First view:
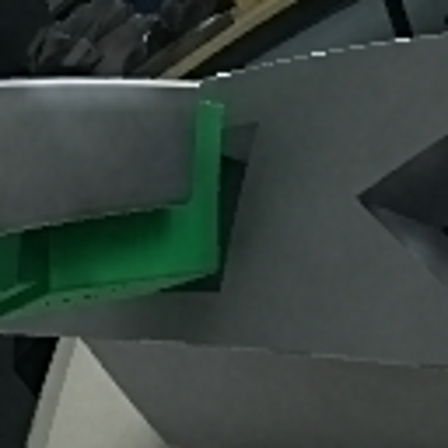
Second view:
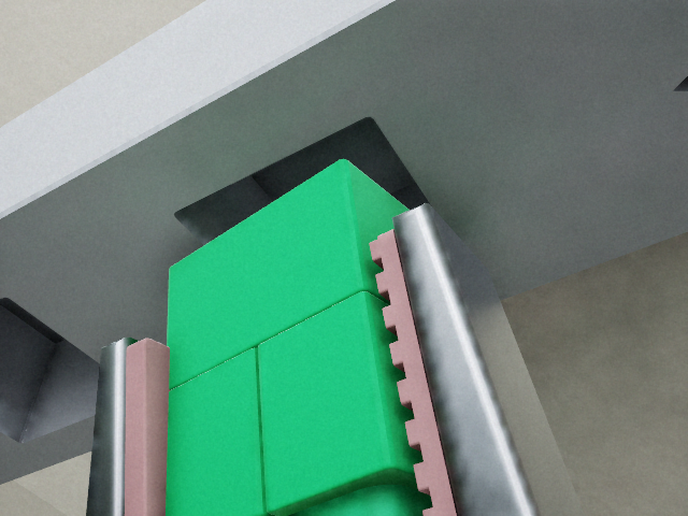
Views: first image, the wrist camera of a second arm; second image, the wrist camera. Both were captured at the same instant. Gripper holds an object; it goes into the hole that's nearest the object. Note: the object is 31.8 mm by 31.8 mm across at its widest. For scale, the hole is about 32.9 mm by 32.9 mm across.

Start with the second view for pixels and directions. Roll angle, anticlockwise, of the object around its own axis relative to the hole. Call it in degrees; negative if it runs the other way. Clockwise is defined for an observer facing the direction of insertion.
8
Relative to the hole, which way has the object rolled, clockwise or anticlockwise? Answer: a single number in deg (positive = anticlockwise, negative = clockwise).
8
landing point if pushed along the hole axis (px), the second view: (325, 240)
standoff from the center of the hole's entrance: 5 mm
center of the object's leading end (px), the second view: (325, 264)
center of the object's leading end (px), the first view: (175, 203)
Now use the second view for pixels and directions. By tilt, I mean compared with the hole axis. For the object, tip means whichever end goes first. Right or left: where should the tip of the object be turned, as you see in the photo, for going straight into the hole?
right
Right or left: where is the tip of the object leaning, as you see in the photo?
left
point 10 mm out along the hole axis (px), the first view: (157, 200)
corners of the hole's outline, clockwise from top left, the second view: (171, 213), (370, 114), (472, 267), (296, 336)
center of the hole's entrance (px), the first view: (193, 209)
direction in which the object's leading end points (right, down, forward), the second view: [-0.11, -0.81, 0.58]
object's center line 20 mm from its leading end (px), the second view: (340, 389)
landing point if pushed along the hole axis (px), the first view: (193, 207)
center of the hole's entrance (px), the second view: (328, 241)
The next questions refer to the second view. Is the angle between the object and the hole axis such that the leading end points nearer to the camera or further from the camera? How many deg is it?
9° nearer
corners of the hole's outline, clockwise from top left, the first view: (173, 137), (259, 121), (220, 292), (139, 292)
